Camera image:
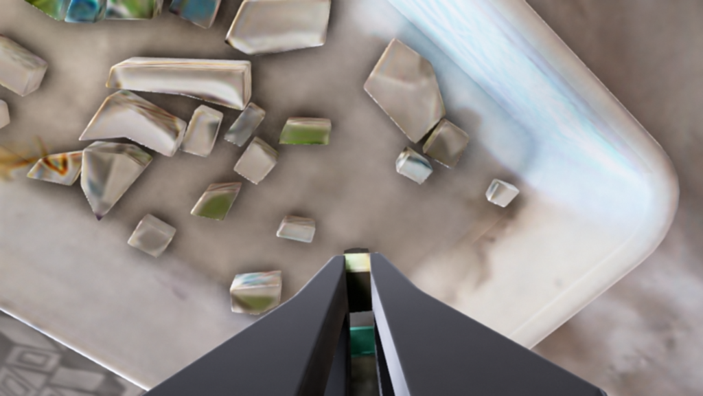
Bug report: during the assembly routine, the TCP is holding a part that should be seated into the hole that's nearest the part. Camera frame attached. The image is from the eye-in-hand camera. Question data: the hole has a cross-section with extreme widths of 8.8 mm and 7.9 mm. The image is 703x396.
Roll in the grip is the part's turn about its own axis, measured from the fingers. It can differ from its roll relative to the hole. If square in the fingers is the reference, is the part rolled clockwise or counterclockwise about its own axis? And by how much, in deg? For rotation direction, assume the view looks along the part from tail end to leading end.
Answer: Counterclockwise, 1°
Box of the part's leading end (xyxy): [347, 292, 374, 314]
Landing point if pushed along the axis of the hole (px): (363, 330)
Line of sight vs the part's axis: 52°
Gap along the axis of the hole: 8.7 mm
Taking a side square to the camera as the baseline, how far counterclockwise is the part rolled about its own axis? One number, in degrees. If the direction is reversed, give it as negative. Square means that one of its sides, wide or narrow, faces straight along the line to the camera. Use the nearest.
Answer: -1
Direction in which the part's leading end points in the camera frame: [0.07, 0.90, 0.43]
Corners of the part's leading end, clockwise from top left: (347, 294), (372, 292), (374, 312), (348, 314)
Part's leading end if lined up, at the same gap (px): (359, 313)
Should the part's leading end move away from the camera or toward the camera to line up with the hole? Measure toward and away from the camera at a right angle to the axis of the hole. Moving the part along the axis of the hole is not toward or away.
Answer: Toward
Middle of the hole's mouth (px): (362, 341)
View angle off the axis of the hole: 47°
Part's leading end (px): (360, 303)
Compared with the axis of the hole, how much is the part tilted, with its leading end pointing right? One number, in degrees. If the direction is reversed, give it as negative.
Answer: -1
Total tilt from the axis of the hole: 1°
